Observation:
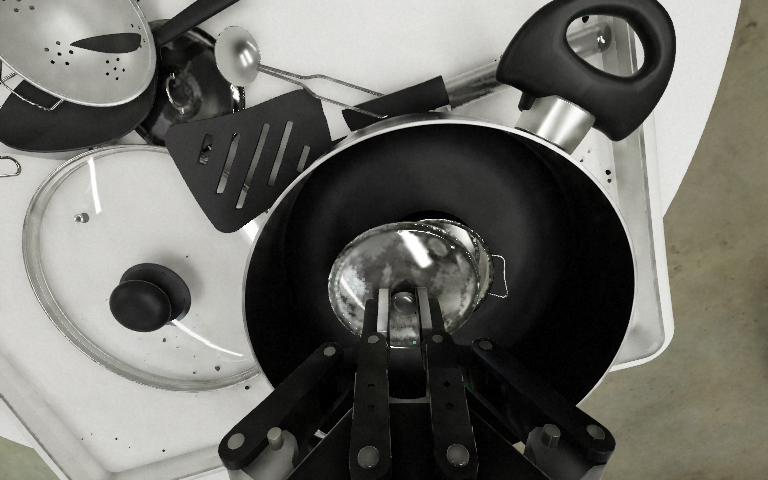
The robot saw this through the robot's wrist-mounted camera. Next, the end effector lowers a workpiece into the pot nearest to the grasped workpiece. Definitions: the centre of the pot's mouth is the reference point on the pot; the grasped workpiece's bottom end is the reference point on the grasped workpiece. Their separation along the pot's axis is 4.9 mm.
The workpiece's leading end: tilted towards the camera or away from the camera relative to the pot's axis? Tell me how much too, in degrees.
6.2° towards
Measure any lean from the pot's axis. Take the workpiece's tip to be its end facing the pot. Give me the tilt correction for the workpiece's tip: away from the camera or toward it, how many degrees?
Away from the camera, 6.2°
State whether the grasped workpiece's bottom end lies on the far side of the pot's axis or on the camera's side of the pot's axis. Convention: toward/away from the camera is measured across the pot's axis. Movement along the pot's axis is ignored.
Camera's side
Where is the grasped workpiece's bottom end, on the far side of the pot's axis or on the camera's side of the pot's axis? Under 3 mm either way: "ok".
Camera's side
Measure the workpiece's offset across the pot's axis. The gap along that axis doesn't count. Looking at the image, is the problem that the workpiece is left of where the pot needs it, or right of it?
It's left of it.
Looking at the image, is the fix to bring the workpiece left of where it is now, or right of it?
The fix is to bring it right.
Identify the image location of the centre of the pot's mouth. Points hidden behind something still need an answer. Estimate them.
(437, 323)
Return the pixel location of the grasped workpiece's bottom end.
(404, 290)
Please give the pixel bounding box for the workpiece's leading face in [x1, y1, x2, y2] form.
[328, 221, 480, 346]
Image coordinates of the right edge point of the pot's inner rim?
(634, 295)
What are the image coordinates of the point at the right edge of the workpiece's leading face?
(480, 278)
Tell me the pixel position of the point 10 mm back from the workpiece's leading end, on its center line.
(405, 300)
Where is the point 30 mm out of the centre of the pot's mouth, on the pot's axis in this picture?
(443, 354)
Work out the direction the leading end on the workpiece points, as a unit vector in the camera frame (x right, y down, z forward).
[0.00, -0.45, 0.89]
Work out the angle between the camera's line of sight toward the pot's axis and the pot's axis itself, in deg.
34.5
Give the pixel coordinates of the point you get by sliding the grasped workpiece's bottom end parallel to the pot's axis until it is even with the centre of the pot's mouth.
(403, 286)
